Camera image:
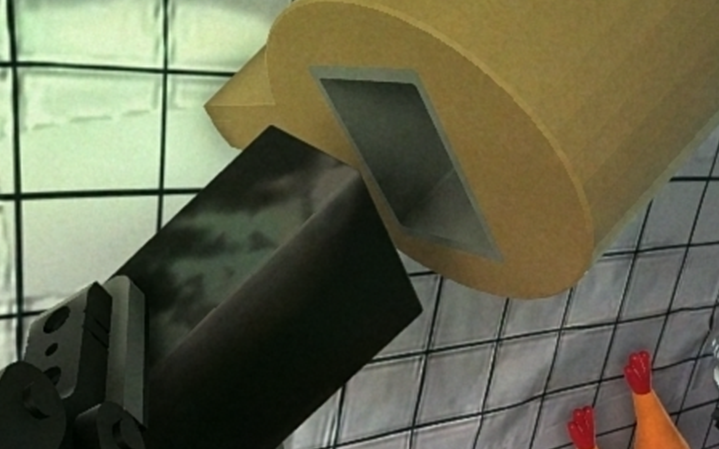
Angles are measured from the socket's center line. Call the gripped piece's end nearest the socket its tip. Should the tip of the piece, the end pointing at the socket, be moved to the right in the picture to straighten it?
No
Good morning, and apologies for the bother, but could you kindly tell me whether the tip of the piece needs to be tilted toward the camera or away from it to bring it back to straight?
Away
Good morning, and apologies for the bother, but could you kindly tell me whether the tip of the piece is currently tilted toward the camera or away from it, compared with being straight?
Toward
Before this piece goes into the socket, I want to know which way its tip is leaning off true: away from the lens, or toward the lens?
Toward the lens
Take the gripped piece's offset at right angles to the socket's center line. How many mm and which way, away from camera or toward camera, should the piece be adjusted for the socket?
6.8 mm away from the camera.
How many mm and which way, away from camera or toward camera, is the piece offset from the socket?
6.8 mm toward the camera.
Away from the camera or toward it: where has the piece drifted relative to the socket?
Toward it
